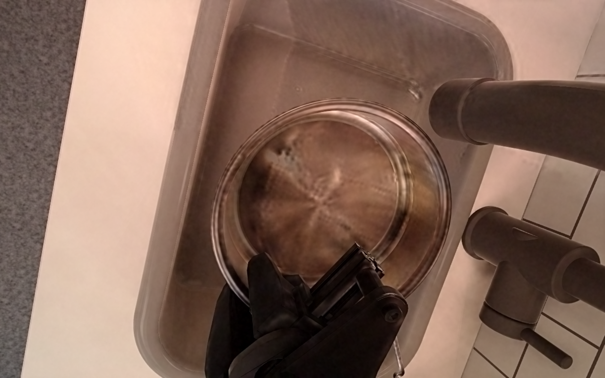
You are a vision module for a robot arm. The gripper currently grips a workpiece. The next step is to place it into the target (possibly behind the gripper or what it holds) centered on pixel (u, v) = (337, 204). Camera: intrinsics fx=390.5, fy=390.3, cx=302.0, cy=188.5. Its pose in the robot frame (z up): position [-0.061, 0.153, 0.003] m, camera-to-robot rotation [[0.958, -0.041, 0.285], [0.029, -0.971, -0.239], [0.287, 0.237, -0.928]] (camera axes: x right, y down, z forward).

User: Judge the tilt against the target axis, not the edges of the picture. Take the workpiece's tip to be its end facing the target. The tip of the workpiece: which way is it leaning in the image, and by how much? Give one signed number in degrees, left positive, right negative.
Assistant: -5°
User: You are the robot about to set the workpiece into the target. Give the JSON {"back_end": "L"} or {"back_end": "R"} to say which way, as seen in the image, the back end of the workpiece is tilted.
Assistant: {"back_end": "L"}
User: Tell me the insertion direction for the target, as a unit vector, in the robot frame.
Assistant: [0.00, 0.00, -1.00]
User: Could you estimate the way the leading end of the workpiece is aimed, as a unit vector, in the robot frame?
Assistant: [0.09, 0.05, -0.99]
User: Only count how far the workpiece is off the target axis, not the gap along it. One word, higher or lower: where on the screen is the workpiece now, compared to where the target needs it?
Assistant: higher
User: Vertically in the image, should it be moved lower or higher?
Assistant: Lower
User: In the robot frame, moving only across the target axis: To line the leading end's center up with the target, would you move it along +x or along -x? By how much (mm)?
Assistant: +x, 20.9 mm
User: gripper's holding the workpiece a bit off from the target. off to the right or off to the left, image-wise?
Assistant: to the left
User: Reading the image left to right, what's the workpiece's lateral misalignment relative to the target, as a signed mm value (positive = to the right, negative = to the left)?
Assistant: -20.5 mm
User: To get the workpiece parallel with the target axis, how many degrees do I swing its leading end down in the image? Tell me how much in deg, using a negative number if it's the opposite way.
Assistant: +3
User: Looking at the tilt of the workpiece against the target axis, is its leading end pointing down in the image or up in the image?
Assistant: Up
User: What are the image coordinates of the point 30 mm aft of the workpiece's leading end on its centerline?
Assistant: [338, 225]
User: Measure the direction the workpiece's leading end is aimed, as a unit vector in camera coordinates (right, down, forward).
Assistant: [-0.20, -0.29, 0.94]
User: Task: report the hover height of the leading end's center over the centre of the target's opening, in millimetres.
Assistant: 29.1 mm
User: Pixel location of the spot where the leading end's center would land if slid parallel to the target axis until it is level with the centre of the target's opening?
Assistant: [302, 186]
